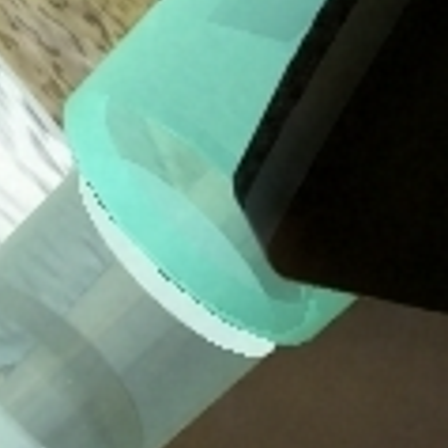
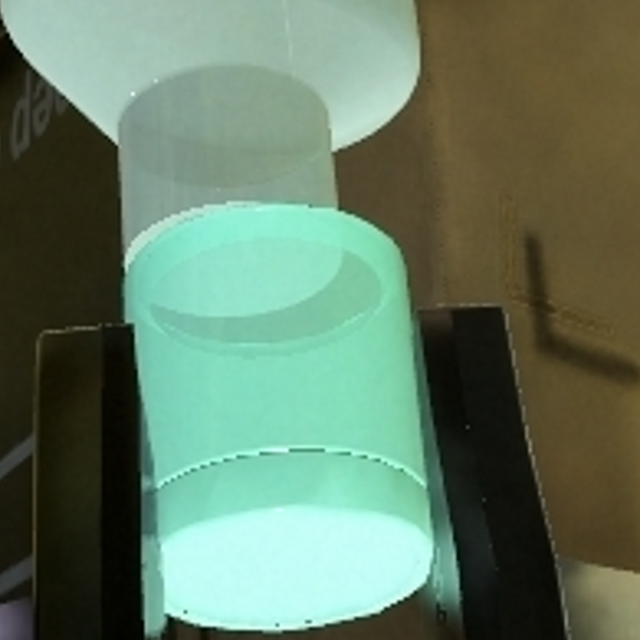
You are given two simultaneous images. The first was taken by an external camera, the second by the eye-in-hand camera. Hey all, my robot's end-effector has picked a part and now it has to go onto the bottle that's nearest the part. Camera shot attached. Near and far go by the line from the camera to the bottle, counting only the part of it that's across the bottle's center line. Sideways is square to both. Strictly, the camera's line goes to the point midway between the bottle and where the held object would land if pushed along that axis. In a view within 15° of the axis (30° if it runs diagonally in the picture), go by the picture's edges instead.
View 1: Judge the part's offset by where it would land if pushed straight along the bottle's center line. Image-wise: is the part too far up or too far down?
Too far up
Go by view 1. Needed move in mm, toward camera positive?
2 mm
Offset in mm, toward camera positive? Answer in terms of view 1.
-2 mm
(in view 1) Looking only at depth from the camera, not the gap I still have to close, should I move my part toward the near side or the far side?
Toward the near side.
